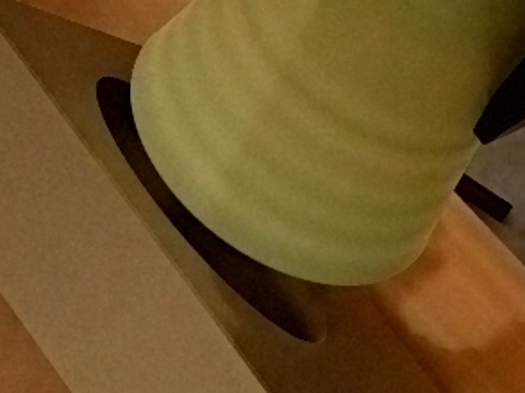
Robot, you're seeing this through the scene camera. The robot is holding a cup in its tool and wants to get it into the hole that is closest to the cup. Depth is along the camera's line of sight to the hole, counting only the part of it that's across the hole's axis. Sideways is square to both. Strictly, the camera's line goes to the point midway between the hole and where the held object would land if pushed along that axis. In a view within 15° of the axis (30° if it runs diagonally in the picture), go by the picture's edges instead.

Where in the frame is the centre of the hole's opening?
(214, 208)
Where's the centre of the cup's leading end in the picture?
(283, 147)
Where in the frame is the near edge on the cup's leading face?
(208, 232)
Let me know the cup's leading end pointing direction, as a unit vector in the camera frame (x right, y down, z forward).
[-0.38, 0.50, 0.78]
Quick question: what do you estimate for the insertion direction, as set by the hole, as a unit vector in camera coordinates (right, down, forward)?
[-0.70, 0.58, 0.42]
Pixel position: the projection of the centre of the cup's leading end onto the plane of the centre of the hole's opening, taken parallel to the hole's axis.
(213, 208)
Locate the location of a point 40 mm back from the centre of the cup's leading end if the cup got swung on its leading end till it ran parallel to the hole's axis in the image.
(422, 27)
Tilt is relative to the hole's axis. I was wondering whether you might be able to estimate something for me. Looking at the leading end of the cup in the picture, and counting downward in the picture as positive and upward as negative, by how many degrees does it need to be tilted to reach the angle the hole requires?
-9°
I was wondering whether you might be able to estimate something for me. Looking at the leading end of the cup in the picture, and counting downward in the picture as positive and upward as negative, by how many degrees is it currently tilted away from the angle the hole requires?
+9°
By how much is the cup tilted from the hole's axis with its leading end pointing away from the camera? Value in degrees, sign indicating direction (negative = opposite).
27
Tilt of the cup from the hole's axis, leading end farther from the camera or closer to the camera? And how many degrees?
farther, 27°
